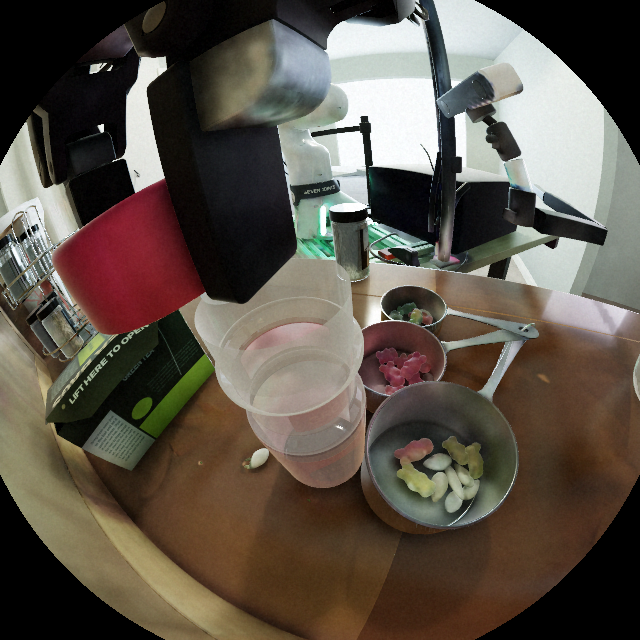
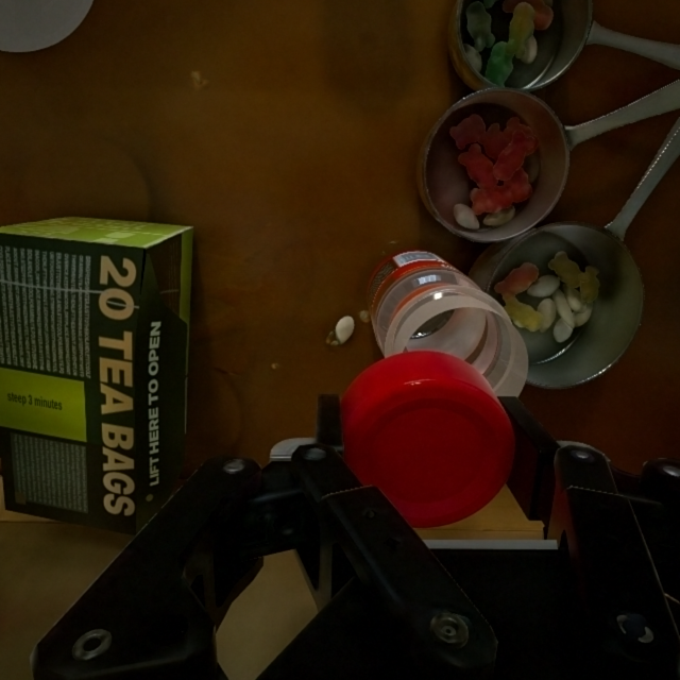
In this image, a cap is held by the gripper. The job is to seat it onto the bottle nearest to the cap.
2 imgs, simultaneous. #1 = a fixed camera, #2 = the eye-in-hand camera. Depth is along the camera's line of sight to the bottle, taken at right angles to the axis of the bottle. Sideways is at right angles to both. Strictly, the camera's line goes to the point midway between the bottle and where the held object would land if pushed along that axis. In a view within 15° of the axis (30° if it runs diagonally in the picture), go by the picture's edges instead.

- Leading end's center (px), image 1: (172, 259)
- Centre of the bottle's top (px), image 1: (283, 337)
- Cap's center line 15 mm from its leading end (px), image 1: (148, 208)
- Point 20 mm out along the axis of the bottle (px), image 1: (267, 285)
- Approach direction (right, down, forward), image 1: [0.13, 0.76, 0.64]
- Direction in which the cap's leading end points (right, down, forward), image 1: [0.16, 0.71, 0.69]
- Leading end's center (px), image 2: (417, 424)
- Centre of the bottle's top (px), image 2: (452, 353)
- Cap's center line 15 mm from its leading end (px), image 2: (424, 451)
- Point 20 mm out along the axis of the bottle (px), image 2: (464, 371)
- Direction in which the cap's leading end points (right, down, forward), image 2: [-0.01, -0.37, 0.93]
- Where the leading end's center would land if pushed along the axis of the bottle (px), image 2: (403, 383)
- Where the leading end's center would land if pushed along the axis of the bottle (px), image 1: (220, 354)

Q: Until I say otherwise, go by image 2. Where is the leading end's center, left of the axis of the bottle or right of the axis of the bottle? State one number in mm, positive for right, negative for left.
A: -22.0

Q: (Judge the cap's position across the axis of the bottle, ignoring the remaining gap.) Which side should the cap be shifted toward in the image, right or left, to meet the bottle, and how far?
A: Right, 22.0 mm

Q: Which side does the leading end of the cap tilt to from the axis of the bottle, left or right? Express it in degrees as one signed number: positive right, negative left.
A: 2

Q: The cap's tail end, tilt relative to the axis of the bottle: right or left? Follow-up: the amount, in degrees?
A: Left, 2°

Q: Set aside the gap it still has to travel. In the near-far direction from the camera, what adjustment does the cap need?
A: Move it nearer the camera.

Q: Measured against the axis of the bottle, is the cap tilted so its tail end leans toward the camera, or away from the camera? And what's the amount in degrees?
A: Away, 4°

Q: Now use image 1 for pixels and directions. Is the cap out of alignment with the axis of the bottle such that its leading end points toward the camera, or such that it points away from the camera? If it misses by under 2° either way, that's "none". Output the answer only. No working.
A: Away
